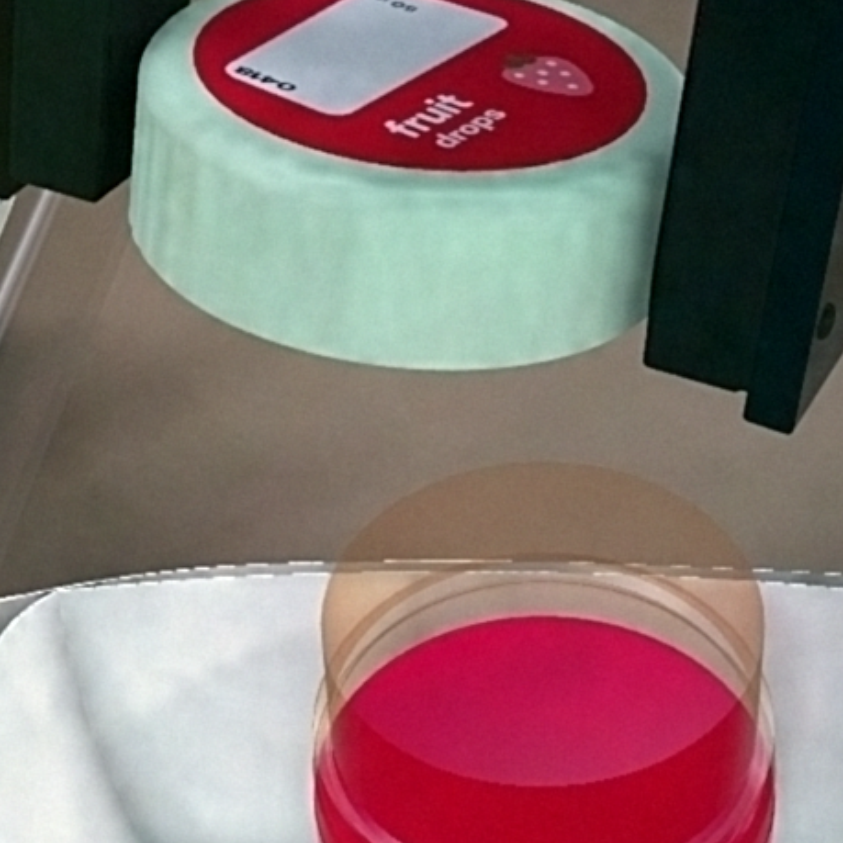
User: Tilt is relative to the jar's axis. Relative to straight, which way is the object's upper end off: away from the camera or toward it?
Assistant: Its upper end is off away from the camera.
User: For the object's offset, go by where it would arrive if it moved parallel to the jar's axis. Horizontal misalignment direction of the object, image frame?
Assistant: left
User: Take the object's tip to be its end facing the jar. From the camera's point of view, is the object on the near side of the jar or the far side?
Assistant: The far side.
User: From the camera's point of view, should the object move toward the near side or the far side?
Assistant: Toward the near side.
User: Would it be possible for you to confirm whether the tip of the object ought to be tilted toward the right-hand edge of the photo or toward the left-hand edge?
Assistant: It ought to be tilted toward the right-hand edge.
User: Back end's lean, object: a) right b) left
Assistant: a
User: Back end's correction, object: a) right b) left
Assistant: b
